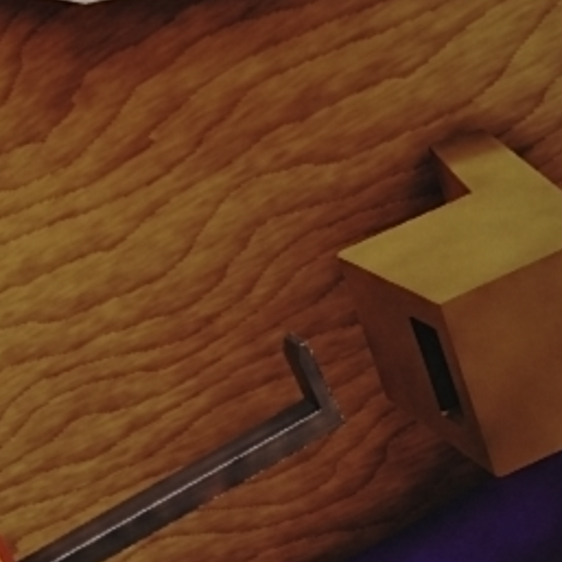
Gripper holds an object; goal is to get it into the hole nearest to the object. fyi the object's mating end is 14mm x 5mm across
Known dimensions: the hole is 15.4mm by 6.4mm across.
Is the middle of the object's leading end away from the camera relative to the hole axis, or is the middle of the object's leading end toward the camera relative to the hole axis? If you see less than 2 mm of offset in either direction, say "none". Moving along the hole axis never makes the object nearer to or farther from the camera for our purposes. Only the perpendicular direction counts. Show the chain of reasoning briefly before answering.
Leading end at [319, 377], hole at [438, 373]
Gap along the axis ≈ 12.6 mm
Pushed straight in, it lands at [402, 340]
Its miss has a component of 15.8 px away from the camera
Scale that way ≈ 2.62 px/mm
Offset = 15.8 / 2.62 = 6.0 mm
Answer: Away
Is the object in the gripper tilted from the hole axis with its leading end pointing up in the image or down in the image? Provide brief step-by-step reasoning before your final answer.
Leading end at [319, 377]
30 mm back along its center line: [131, 483]
If it were straight, that would be at [122, 465]
The difference has a component of 20.7 px down in the image
At about 7.51 px/mm, that's 20.7 / 7.51 = 2.8 mm
Its rear end leans asin(2.8 / 30) = 5° that way, so its leading end points up in the image
Answer: Up
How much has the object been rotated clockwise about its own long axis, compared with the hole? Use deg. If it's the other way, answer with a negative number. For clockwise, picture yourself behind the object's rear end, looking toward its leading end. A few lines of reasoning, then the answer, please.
Across its leading end, its midline runs from [300, 335] to [338, 417]
Matched to the hole, that would run from [300, 334] to [339, 418]
So it's rolled about 1° clockwise
Answer: 1
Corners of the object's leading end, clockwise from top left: [292, 329], [309, 340], [347, 424], [329, 411]
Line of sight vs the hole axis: 70°
